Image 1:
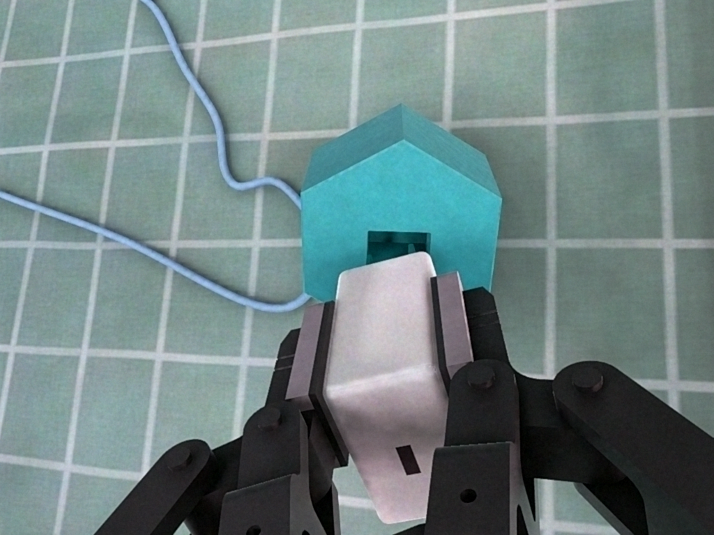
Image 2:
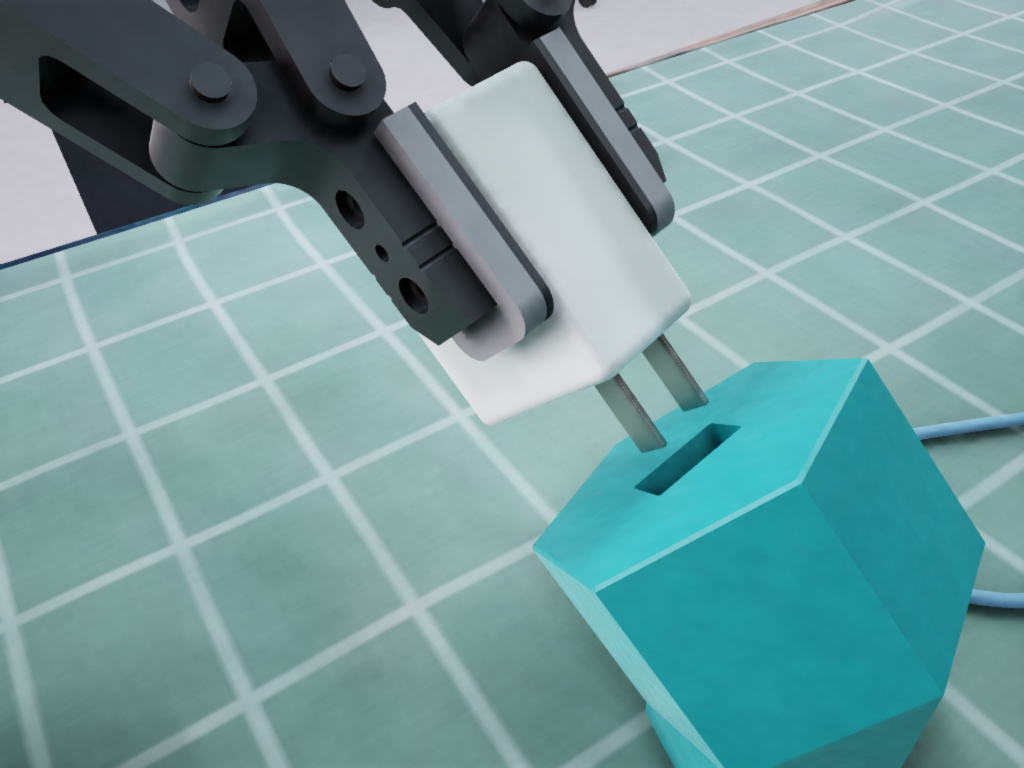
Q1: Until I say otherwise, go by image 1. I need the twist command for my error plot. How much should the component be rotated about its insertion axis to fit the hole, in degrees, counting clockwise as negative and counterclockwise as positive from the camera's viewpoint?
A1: -18.9°
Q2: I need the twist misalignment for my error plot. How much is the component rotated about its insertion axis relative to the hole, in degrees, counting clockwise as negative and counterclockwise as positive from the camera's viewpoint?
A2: 18.9°
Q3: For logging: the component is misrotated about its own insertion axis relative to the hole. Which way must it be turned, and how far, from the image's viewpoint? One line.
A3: clockwise 18.9 degrees
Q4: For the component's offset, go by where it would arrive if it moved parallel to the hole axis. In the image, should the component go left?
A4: No
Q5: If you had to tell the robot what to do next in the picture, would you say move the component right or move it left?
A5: I'd say move it right.
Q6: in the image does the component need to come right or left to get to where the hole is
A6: right
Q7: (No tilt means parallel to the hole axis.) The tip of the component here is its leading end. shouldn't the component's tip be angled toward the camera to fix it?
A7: no
